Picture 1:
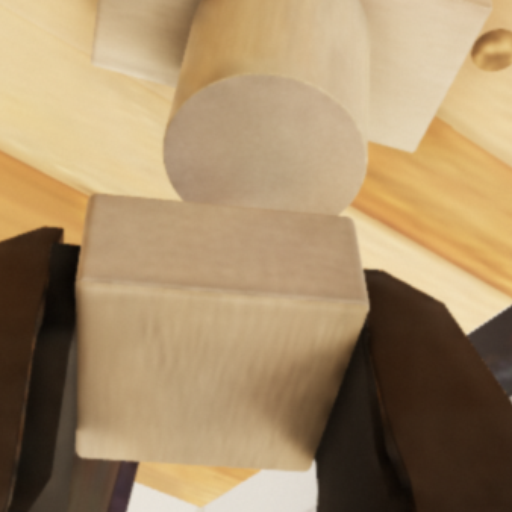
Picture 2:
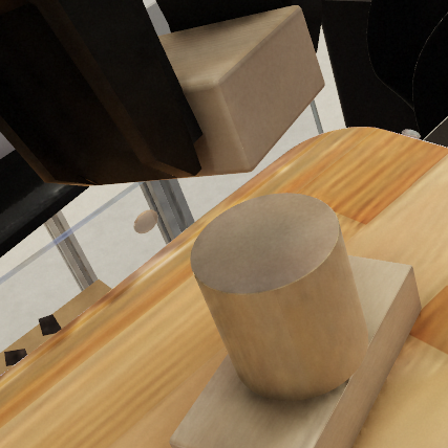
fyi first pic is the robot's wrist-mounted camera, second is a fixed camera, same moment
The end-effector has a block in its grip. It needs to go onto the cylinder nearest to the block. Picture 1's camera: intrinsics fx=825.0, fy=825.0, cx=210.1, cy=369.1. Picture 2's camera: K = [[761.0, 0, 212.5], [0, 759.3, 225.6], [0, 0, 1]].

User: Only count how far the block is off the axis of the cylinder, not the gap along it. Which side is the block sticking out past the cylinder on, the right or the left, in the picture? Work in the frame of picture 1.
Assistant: left

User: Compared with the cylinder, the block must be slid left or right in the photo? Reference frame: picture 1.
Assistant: Right

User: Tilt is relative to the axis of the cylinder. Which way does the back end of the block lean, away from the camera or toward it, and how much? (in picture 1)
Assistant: Toward the camera, 6 degrees.

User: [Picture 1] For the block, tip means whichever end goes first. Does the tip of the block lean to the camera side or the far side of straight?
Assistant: It leans to the far side, by 6°.

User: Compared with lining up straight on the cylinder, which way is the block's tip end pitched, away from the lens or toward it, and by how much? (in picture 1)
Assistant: Away from the lens, 6°

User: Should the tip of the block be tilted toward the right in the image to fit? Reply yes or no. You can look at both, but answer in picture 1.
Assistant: yes

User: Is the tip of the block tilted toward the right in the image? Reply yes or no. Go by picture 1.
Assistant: no
